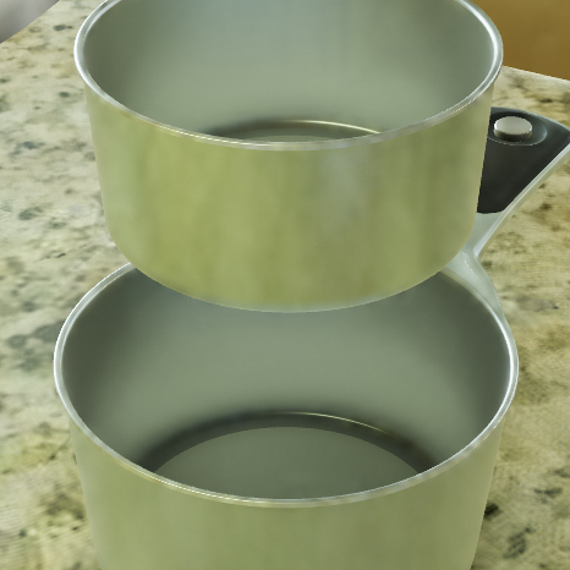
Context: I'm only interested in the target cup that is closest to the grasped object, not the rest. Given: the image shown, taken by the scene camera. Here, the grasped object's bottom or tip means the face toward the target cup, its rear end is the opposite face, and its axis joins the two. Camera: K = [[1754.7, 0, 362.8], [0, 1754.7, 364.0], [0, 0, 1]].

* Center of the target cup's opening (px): x=287, y=350
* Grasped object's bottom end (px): x=291, y=213
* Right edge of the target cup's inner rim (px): x=511, y=352
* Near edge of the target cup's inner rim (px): x=286, y=498
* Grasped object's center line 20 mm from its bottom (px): x=290, y=115
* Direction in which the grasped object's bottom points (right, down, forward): [-0.02, 0.81, 0.59]
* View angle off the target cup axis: 54 degrees
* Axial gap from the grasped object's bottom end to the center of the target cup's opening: 2.7 cm
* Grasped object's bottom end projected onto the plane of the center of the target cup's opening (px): x=290, y=333

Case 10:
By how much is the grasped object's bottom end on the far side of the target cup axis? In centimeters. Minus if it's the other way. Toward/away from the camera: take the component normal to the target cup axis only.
0.6

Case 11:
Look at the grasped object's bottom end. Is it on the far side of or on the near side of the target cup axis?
Far side

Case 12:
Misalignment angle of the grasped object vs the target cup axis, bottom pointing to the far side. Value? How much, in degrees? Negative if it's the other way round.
-1

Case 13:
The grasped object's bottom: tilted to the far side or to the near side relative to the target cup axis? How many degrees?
1 degree to the near side

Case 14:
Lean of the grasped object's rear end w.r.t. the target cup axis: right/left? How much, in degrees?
1 degree left
